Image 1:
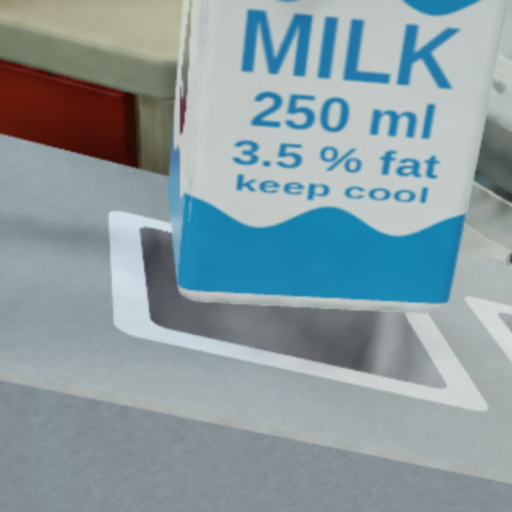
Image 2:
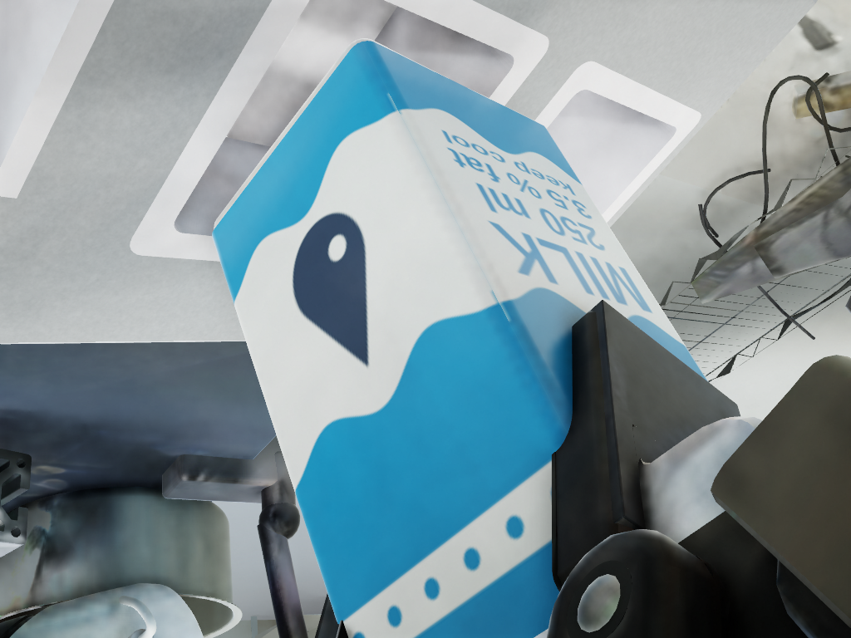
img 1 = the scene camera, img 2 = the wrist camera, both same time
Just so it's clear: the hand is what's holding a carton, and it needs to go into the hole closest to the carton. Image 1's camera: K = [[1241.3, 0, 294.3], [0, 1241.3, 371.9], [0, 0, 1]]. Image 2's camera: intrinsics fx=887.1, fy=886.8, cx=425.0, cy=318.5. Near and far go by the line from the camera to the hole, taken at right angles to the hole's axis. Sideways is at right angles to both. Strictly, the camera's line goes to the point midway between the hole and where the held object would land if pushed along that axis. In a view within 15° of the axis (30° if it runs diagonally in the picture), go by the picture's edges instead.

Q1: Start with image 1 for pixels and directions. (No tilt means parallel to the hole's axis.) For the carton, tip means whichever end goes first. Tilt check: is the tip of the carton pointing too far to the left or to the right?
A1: right
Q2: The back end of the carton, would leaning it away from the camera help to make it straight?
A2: Yes
